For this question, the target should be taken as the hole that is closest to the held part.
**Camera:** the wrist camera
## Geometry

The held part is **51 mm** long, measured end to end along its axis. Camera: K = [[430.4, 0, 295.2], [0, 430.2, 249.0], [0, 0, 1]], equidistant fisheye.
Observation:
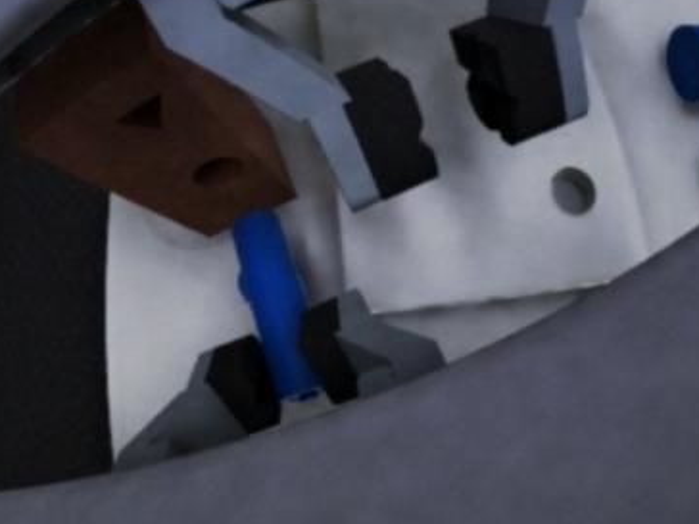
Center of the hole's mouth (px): [218, 172]
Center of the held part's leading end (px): [255, 223]
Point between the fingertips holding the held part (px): [291, 341]
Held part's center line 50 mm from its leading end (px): [308, 395]
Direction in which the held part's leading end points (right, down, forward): [-0.29, -0.84, 0.46]
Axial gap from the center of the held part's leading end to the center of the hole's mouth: 19.7 mm
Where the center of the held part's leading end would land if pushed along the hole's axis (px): [236, 166]
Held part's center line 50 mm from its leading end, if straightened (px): [312, 395]
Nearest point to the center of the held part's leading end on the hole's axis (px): [236, 230]
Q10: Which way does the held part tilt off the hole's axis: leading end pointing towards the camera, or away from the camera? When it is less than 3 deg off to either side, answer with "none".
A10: Away
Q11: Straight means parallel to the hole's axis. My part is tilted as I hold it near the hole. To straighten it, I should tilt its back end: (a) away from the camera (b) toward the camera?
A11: a
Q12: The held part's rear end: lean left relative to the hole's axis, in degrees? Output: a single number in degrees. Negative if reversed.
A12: 1.4
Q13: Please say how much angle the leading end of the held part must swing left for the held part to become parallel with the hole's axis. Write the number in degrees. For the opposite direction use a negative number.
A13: 1.4
